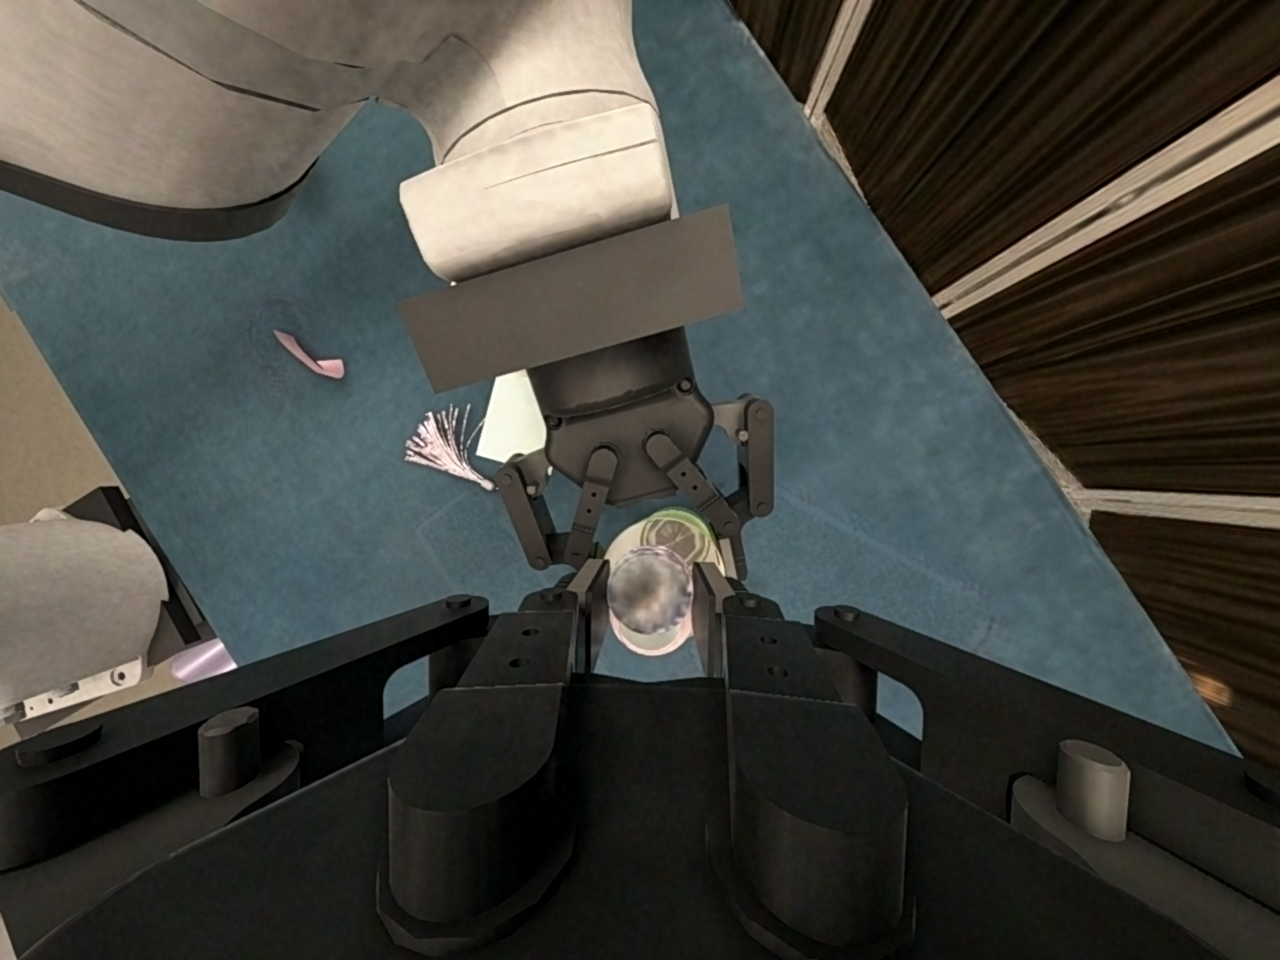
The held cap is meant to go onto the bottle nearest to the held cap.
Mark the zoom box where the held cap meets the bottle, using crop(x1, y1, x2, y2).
crop(540, 430, 800, 690)
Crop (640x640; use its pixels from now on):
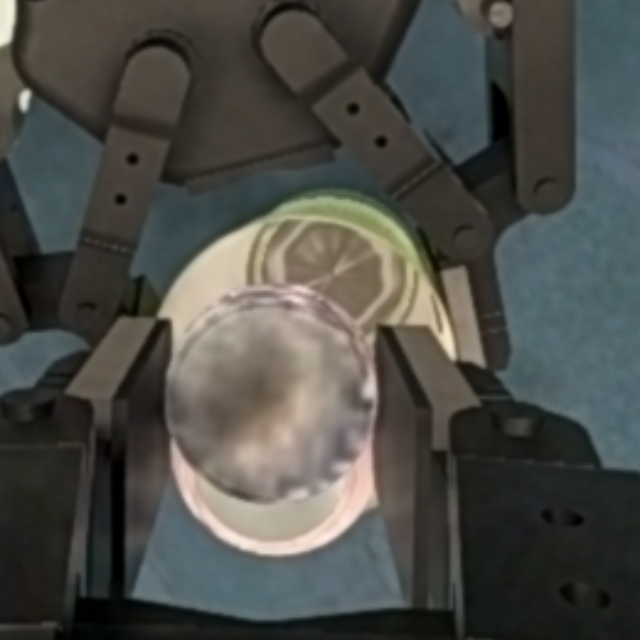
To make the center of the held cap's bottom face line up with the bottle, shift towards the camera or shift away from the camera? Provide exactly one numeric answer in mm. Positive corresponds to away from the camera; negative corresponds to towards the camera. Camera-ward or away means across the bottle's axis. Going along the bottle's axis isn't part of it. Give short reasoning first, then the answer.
Leading end at (273, 385), bottle at (269, 467)
Gap along the axis ≈ 5.3 mm
Pushed straight on, it lands at (275, 374)
Its miss has a component of 92.9 px towards the camera
Scale that way ≈ 6.95 px/mm
Offset = 92.9 / 6.95 = 13.4 mm
Answer: +13.4
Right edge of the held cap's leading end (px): (377, 399)
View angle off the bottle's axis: 21 degrees
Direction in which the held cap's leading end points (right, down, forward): [0.03, -0.03, 1.00]
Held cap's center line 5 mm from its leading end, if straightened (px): (272, 396)
